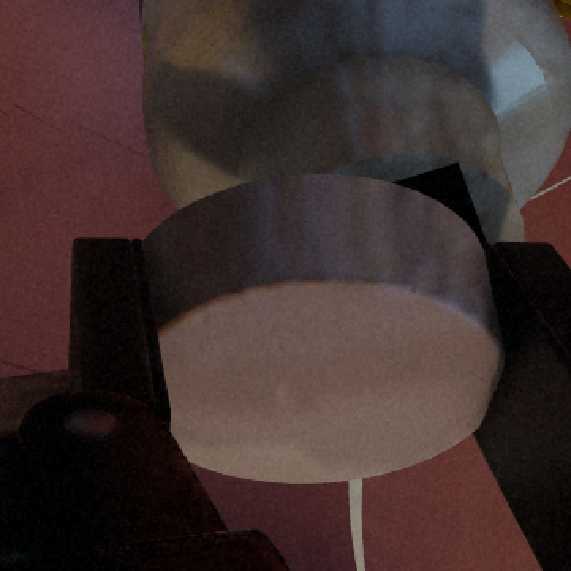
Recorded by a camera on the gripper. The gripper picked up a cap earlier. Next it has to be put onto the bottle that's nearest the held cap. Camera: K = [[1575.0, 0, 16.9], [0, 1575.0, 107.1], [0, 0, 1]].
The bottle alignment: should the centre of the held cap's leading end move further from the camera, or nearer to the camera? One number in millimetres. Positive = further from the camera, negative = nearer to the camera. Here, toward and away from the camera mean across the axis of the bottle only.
9.0
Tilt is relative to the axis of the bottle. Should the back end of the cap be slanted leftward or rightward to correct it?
It should be slanted rightward.
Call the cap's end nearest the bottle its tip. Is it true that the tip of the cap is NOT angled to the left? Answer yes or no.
yes
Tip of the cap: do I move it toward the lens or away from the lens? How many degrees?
Away from the lens, 8°
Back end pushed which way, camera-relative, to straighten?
Toward the camera.
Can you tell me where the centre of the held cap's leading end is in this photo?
x=303, y=288
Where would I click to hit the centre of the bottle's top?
x=391, y=252
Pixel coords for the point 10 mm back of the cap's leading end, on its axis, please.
x=311, y=367
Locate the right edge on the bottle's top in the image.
x=525, y=227
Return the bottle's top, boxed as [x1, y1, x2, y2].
[259, 154, 525, 342]
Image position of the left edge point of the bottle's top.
x=261, y=277
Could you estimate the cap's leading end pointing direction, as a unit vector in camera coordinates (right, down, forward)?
[0.04, -0.74, 0.67]
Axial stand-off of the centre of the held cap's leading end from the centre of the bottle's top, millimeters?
11.8 mm
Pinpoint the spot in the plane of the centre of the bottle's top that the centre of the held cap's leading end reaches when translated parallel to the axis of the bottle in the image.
x=290, y=214
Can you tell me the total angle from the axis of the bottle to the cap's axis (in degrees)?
9°
